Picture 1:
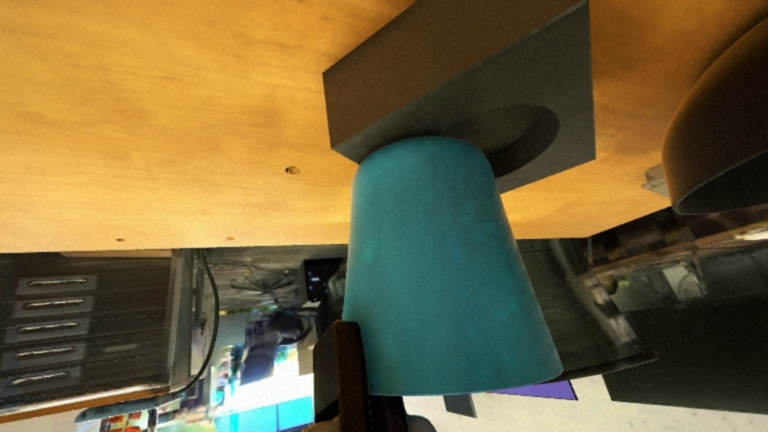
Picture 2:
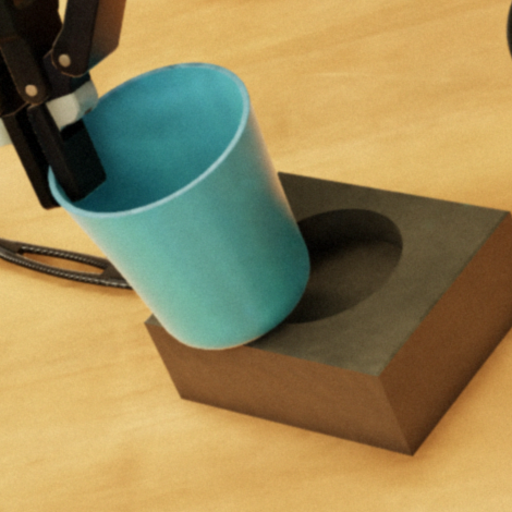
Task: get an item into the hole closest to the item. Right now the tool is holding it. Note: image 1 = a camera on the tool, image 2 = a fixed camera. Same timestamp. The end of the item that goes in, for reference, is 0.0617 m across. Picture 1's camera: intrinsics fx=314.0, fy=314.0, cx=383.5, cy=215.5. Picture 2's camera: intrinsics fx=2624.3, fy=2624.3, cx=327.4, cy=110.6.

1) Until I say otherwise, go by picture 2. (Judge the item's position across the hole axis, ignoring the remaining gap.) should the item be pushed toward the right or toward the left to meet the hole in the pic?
toward the right
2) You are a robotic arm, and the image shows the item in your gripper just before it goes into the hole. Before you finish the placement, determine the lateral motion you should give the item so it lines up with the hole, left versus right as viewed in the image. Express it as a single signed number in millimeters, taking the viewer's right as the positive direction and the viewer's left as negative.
+31.7 mm
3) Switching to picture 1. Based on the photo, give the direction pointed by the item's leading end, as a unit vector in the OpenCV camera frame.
[-0.08, -0.94, 0.33]
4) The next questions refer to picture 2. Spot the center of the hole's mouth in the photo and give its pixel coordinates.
(320, 264)
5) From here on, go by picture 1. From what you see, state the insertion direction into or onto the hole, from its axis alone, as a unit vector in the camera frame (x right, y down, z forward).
[-0.16, -0.92, 0.37]
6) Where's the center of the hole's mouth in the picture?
(484, 153)
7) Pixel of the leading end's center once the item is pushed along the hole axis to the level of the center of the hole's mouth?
(417, 162)
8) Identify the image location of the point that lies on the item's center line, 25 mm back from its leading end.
(424, 220)
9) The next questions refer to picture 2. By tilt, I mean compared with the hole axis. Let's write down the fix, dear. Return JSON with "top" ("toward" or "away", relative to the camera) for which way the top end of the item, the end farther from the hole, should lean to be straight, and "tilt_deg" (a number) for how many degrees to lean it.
{"top": "away", "tilt_deg": 3.2}
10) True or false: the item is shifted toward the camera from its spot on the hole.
True
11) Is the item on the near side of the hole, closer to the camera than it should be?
Yes
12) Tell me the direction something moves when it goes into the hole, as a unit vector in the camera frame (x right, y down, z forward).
[0.32, 0.78, 0.54]
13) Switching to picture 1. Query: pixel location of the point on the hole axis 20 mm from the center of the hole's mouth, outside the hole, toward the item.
(497, 192)
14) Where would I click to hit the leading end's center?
(418, 167)
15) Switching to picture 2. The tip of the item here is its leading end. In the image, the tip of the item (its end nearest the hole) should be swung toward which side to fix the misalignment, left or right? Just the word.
left
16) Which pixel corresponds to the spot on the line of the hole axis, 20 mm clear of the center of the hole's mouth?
(303, 224)
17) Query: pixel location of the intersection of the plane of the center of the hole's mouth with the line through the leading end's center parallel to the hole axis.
(244, 302)
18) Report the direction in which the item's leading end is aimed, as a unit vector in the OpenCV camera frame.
[0.38, 0.72, 0.59]
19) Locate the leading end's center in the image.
(241, 297)
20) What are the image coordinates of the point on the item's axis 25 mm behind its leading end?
(214, 251)
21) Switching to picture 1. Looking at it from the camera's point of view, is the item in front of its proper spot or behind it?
front
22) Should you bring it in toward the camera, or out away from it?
Out away from it
